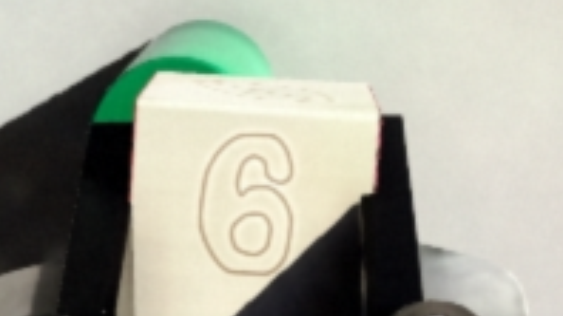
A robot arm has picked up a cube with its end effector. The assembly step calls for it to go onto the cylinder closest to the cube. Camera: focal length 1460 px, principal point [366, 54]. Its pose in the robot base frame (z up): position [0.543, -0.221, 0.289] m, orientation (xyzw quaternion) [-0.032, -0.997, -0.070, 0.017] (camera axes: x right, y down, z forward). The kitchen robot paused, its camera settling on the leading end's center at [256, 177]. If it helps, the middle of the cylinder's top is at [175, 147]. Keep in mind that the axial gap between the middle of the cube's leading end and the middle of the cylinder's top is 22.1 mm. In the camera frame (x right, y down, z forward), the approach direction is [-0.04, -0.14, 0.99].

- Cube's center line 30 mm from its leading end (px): [250, 224]
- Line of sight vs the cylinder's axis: 12.8 deg
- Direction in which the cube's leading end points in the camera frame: [-0.05, -0.11, 0.99]
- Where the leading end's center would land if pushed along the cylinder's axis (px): [261, 146]
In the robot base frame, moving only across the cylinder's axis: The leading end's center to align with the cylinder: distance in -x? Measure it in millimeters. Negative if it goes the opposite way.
-14
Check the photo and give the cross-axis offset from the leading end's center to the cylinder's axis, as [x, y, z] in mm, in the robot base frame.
[13.6, -0.8, 0.0]
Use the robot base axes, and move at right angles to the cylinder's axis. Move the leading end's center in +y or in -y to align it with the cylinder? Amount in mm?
-y, 1 mm
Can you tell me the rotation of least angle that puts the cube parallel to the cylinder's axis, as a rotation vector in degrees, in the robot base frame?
[-2, 1, 0]
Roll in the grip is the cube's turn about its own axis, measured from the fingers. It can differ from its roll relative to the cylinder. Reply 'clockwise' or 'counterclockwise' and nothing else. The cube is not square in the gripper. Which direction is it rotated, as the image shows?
clockwise
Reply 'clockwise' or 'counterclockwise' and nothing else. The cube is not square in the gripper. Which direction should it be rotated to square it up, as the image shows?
counterclockwise
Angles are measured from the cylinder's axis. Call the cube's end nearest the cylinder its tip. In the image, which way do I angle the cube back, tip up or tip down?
Tip up
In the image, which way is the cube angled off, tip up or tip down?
Tip down
